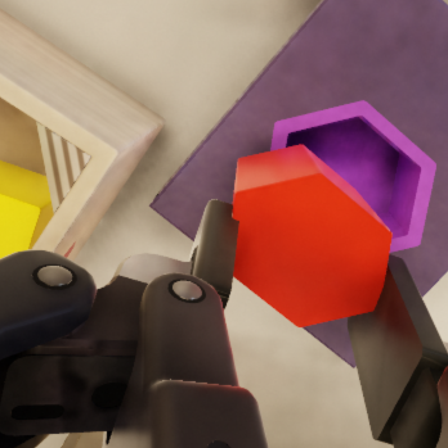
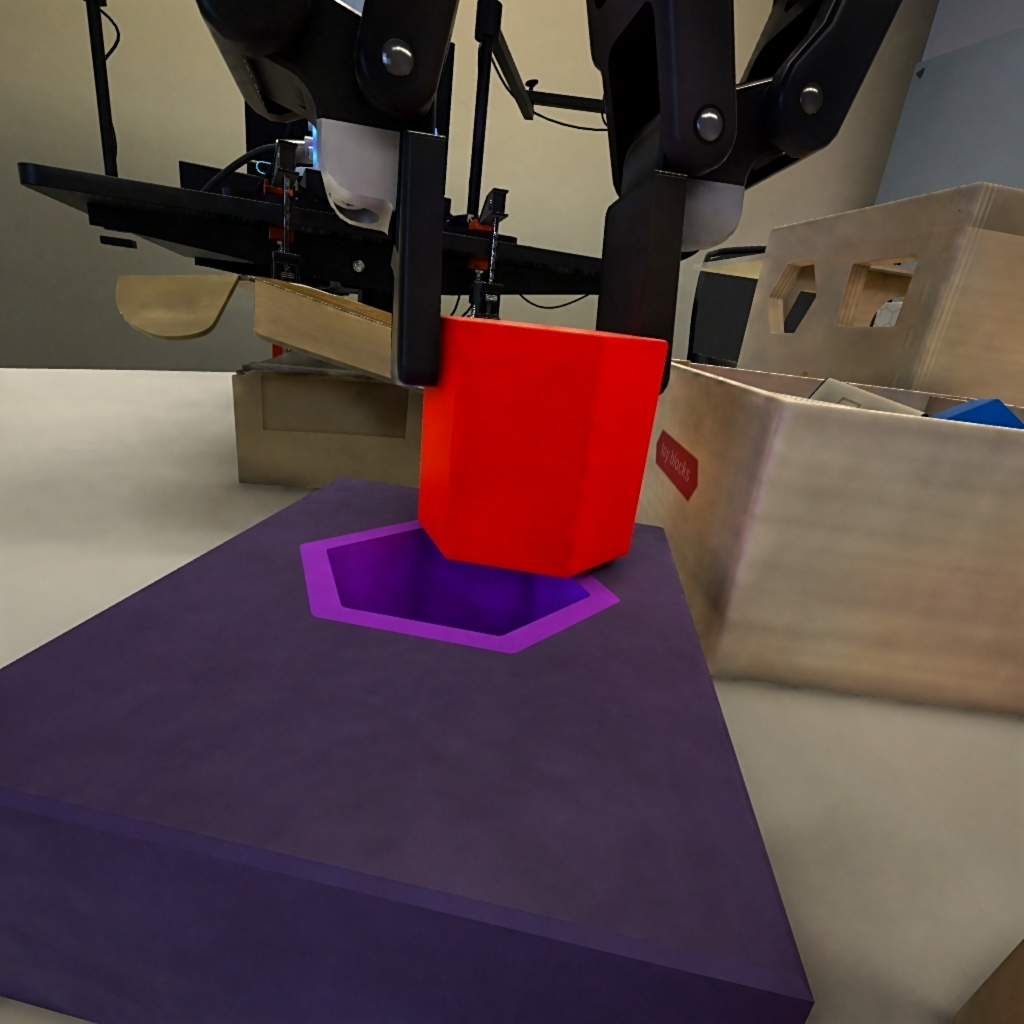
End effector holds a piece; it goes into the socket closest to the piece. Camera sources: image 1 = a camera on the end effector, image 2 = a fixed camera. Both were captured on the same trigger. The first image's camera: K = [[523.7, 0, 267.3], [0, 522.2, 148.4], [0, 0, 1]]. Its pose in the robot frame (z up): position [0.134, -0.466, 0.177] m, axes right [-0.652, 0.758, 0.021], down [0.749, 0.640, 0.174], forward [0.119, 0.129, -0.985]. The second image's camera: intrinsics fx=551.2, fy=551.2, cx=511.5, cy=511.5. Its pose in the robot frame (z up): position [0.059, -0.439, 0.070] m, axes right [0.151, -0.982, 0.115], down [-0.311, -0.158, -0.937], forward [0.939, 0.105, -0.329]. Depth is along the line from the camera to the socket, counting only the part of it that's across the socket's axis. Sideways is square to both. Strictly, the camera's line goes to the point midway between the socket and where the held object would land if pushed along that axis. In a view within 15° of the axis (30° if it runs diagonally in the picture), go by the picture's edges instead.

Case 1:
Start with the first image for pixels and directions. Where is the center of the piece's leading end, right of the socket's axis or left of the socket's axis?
left
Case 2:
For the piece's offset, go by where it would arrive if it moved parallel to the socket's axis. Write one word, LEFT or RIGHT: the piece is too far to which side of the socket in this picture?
LEFT
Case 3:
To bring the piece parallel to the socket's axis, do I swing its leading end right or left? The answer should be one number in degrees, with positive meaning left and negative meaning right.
-1
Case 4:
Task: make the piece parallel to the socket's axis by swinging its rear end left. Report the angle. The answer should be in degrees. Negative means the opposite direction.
+1
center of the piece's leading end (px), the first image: (293, 203)
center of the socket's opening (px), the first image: (349, 185)
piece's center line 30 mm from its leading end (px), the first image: (304, 238)
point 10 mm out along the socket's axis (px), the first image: (355, 193)
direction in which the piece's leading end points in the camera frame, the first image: [-0.04, -0.17, 0.98]
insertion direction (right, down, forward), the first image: [-0.02, -0.17, 0.98]
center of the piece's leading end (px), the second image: (520, 538)
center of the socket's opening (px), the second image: (455, 571)
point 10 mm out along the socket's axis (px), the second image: (460, 518)
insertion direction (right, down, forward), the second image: [-0.12, 0.94, 0.33]
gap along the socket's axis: 2.4 mm
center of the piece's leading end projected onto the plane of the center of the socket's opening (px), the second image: (519, 549)
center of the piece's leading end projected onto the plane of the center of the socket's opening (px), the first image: (292, 201)
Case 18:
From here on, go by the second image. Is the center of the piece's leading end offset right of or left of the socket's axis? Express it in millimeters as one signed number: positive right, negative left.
+11.3
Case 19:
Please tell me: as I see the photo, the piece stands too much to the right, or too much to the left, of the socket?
Too much to the right
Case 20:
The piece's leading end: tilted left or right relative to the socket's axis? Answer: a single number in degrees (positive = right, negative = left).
+1
